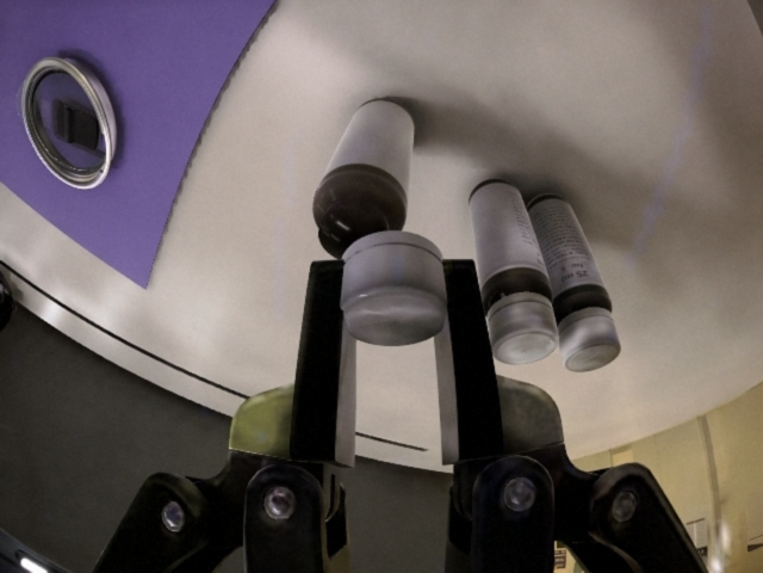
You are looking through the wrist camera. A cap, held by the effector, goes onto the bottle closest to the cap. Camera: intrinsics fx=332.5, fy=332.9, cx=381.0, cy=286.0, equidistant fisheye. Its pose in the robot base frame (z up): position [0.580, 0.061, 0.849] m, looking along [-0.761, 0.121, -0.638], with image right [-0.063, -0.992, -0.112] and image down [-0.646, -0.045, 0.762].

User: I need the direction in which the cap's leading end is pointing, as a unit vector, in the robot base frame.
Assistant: [0.06, 0.11, -0.99]
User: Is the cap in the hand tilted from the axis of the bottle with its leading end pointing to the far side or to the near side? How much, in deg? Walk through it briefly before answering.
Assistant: Leading end at (392, 266)
10 mm back along its center line: (393, 307)
If it were straight, that would be at (387, 305)
The difference has a component of 1.1 px to the far side
At about 3.18 px/mm, that's 1.1 / 3.18 = 0.3 mm
Its tail end leans asin(0.3 / 10) = 2° that way, so its leading end points to the near side
Final answer: Near side, 2°
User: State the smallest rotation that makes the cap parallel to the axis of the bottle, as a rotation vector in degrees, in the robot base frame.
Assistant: [-7, 4, 0]
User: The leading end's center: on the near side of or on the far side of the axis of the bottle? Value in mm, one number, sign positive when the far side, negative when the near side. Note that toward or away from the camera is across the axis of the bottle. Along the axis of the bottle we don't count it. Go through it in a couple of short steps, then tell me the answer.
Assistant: Leading end at (392, 266), bottle at (351, 239)
Gap along the axis ≈ 8.6 mm
Pushed straight on, it lands at (395, 239)
Its miss has a component of 8.6 px to the near side
Scale that way ≈ 3.23 px/mm
Offset = 8.6 / 3.23 = 2.7 mm
Final answer: -2.7
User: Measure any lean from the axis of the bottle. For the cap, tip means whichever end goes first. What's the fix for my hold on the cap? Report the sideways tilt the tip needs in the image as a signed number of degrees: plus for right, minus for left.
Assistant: 7°
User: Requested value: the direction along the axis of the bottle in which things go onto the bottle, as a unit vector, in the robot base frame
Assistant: [0.00, 0.00, -1.00]
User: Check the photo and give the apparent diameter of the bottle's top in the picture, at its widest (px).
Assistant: 69 px
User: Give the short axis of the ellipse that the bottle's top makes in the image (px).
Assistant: 50 px
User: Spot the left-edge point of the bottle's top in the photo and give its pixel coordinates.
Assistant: (317, 233)
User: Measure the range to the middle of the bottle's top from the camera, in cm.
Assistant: 7.7 cm
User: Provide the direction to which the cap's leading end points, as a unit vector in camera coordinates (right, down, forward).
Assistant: [-0.01, -0.80, 0.60]
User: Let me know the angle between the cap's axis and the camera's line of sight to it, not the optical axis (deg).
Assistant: 50°
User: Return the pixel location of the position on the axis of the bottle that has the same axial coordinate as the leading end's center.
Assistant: (344, 266)
